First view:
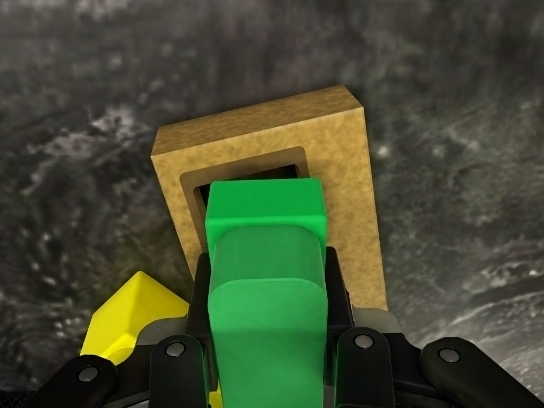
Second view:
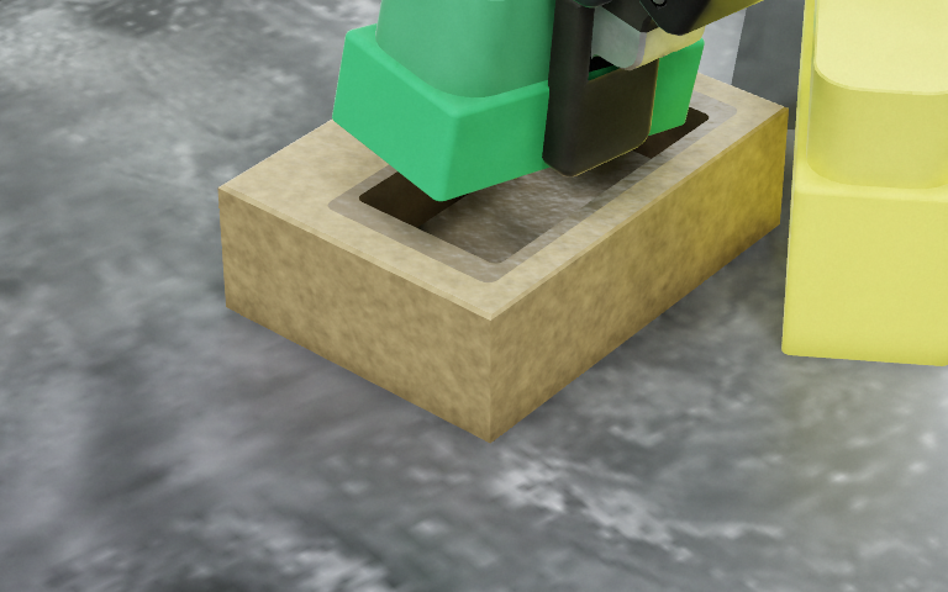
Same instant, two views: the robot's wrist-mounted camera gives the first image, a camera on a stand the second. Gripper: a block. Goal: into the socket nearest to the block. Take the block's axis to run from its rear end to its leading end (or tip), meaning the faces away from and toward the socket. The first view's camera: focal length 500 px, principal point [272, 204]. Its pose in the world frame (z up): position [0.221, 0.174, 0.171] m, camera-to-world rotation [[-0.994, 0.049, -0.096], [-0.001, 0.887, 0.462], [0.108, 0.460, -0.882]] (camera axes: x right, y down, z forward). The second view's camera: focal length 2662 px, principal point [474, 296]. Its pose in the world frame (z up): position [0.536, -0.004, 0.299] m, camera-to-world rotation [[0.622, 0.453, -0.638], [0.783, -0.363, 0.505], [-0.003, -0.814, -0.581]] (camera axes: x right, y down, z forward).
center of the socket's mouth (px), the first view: [266, 260]
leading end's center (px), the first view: [269, 261]
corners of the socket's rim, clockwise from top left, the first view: [191, 187], [297, 163], [328, 320], [240, 341]
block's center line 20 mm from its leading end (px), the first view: [269, 308]
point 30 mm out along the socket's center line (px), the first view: [276, 317]
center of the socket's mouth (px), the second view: [537, 156]
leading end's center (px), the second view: [512, 120]
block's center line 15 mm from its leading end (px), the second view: [526, 51]
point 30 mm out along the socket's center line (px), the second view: [539, 19]
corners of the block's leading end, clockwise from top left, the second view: [327, 117], [577, 46], [688, 123], [438, 203]
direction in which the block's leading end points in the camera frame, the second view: [-0.17, 0.81, 0.56]
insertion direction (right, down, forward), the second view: [0.00, 0.81, 0.58]
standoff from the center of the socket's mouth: 10.6 mm
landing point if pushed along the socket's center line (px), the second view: [511, 168]
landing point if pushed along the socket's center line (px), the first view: [266, 244]

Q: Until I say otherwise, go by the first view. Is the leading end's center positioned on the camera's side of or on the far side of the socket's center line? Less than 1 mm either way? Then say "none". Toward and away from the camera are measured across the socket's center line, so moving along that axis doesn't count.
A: camera's side

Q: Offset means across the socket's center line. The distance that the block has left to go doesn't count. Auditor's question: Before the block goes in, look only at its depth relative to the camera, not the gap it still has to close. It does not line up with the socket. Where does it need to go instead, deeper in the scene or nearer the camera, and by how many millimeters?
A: Deeper in the scene, 6.5 mm

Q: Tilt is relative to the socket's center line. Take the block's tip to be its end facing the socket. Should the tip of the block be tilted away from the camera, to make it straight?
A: Yes

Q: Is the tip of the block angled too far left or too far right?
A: Too far right

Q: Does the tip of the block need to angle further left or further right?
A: Further left

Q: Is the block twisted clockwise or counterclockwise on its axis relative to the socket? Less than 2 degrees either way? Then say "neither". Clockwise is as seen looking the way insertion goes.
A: clockwise

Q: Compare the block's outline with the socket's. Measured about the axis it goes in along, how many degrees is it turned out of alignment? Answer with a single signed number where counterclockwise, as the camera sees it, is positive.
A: -9.3 degrees

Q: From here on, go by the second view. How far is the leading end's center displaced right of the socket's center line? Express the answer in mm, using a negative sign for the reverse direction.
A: -5.0
